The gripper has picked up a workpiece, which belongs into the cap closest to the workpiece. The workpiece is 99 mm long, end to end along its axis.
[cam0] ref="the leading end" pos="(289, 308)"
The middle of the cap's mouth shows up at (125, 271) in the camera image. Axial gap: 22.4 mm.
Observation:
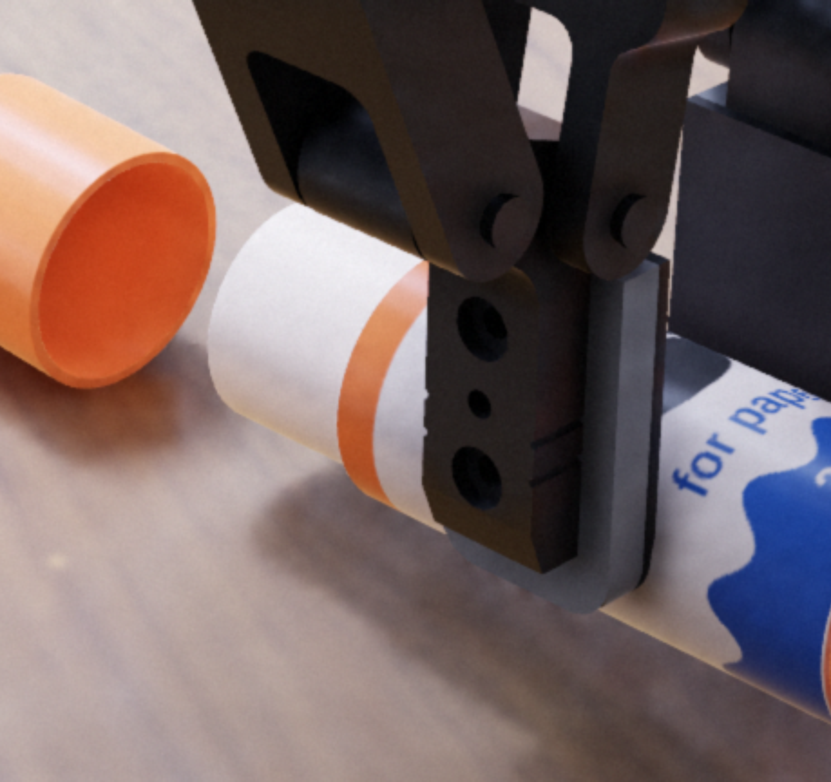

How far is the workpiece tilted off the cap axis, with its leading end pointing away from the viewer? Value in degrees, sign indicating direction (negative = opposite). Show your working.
If it were straight, the workpiece would be seen about 54° from end-on
It's seen about 52° from end-on
Its tail end leans 54 - 52 = 2° toward the viewer, so its leading end points away from the viewer
Final answer: 2
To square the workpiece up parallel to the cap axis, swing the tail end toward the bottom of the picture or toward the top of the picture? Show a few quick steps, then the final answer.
Leading end at (289, 308)
50 mm back along its center line: (649, 477)
If it were straight, that would be at (643, 504)
The difference has a component of 26.8 px toward the top of the picture
At about 10.06 px/mm, that's 26.8 / 10.06 = 2.7 mm
Its tail end leans asin(2.7 / 50) = 3° that way, so its leading end points toward the bottom of the picture
Final answer: down
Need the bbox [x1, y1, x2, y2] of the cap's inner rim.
[40, 162, 208, 378]
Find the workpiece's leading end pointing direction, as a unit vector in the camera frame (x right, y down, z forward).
[-0.70, -0.35, 0.63]
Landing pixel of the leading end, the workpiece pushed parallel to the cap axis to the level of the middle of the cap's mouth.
(143, 227)
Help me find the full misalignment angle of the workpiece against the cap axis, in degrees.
3°
